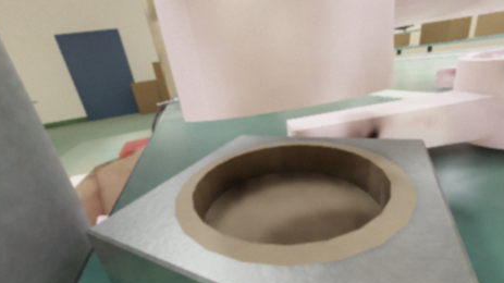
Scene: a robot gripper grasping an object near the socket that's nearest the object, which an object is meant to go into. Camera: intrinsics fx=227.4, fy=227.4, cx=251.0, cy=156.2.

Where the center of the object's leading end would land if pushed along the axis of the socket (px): [287, 176]
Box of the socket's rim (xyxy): [192, 144, 391, 245]
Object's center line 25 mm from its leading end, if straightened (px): [273, 10]
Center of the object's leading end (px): [281, 102]

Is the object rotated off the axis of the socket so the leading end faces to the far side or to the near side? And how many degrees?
Near side, 6 deg

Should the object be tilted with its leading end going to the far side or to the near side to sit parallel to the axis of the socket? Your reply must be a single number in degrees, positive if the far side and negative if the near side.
6
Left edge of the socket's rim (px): [196, 183]
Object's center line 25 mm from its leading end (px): [269, 13]
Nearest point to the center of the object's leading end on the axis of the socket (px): [277, 102]

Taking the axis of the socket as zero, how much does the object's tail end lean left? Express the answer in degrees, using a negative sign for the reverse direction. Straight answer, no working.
2
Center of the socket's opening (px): [284, 177]
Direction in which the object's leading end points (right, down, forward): [0.17, 0.95, 0.26]
